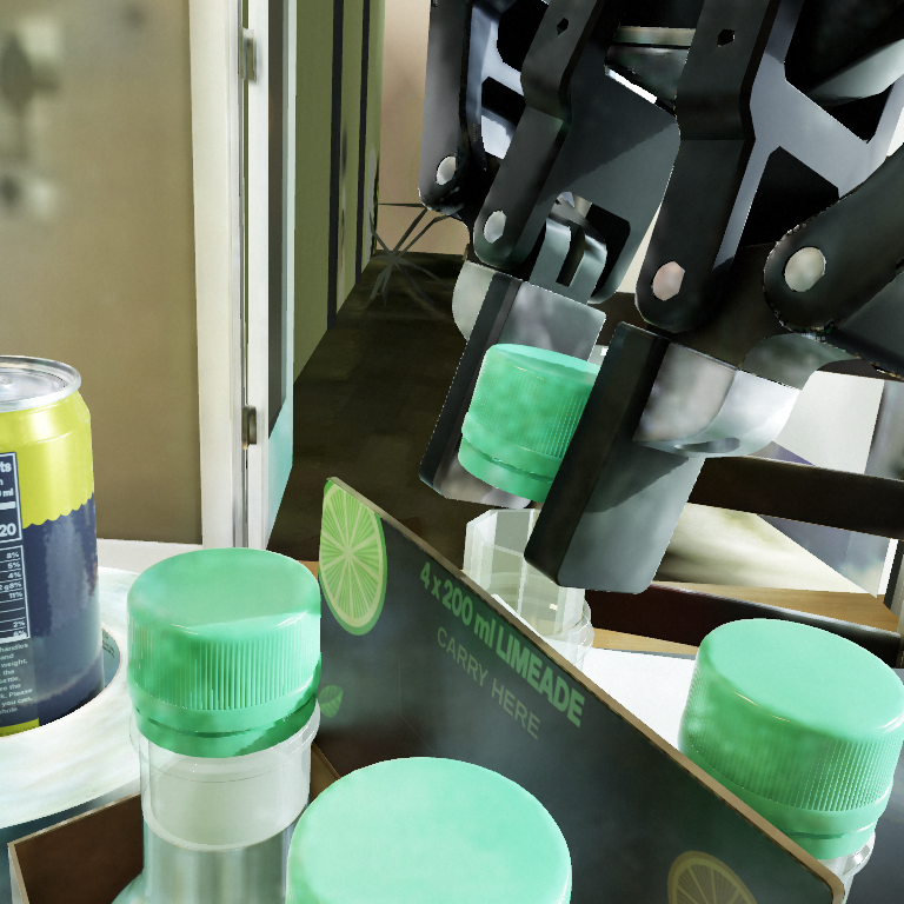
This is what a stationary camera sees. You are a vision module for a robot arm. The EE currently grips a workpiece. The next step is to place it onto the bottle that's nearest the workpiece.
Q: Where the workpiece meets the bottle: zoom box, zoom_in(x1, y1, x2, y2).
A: zoom_in(370, 400, 710, 740)
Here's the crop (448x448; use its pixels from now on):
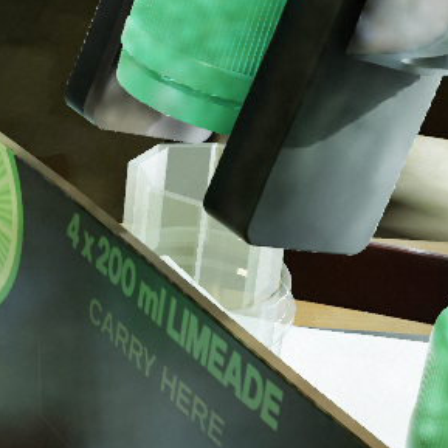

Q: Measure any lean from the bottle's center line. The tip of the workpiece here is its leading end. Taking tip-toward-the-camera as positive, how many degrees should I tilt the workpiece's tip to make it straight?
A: -4 degrees

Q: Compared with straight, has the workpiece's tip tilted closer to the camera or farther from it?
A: Closer to the camera.

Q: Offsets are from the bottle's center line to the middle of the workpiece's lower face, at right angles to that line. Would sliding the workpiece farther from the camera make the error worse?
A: No

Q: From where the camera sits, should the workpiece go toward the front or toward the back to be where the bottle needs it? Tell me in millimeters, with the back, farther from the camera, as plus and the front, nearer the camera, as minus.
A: +4.1 mm

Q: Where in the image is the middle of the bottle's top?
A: (209, 173)

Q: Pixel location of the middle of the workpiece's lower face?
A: (215, 101)

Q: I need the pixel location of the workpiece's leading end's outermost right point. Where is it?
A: (316, 130)

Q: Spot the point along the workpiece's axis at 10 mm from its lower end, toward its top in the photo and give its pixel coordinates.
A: (239, 23)

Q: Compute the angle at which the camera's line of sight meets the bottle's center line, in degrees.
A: 66 deg

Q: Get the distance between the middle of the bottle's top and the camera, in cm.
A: 15.8 cm

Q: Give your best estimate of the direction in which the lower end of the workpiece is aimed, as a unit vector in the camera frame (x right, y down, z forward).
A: [-0.26, 0.93, 0.27]

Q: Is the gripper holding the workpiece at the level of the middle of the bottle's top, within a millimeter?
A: no

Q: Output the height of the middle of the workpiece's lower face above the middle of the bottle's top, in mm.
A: 11.3 mm

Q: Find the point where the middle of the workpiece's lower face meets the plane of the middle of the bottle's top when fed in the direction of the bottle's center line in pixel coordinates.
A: (206, 185)

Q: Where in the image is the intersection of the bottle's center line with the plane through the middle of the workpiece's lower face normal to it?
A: (219, 89)

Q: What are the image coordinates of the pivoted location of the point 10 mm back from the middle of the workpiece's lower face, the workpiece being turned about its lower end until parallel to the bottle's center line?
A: (224, 21)

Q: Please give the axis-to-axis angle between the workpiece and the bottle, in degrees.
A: 11 deg
